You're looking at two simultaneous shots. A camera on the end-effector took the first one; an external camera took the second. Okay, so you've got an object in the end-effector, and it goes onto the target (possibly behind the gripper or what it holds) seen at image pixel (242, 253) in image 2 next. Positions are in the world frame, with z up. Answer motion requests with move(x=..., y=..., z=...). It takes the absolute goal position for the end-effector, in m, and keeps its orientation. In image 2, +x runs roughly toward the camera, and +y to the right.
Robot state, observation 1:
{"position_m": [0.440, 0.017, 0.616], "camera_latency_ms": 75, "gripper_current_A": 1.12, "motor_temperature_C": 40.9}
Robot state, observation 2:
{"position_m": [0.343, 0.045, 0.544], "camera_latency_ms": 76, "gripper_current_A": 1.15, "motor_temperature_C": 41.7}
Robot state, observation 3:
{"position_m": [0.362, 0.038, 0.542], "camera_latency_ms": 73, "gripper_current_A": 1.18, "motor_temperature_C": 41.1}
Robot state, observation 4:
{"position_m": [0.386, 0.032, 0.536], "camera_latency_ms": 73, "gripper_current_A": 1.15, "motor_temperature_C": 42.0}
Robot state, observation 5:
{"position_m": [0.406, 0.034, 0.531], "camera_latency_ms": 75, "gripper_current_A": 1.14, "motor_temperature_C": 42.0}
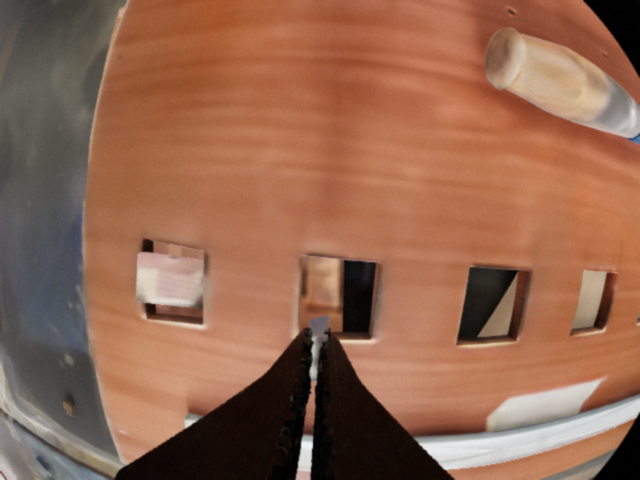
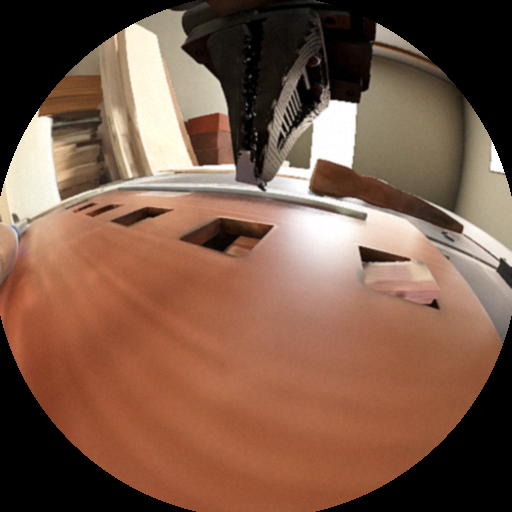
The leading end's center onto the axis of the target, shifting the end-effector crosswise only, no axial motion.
move(x=0.413, y=0.031, z=0.531)
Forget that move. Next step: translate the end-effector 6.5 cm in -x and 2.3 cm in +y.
move(x=0.341, y=0.057, z=0.531)
